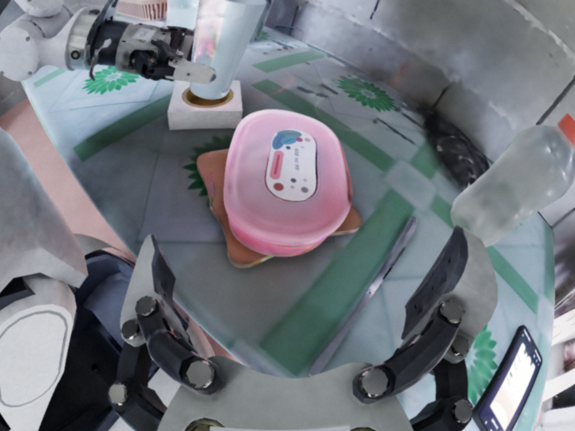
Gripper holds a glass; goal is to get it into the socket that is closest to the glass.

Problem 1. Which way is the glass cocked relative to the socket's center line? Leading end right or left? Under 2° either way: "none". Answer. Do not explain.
Left
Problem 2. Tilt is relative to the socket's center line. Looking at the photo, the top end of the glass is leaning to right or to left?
right
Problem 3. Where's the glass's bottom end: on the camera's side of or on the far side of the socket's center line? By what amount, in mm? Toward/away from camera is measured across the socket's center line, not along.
Hard to tell from this view: somewhere between 4.0 mm to the camera's side and 8.0 mm to the far side. A closer look or another angle would help.
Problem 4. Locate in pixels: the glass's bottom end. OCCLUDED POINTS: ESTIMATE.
(209, 88)
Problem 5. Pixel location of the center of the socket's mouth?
(207, 94)
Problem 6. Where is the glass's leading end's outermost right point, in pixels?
(228, 90)
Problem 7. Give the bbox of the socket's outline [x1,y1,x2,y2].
[185, 84, 229, 105]
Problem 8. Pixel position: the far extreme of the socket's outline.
(208, 84)
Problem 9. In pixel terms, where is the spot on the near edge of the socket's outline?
(207, 105)
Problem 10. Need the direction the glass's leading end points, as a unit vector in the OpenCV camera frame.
[-0.36, 0.42, 0.83]
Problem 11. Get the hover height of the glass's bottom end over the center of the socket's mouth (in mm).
7.0
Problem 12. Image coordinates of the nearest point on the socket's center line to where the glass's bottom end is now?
(207, 89)
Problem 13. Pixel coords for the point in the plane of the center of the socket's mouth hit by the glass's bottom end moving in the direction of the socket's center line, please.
(208, 93)
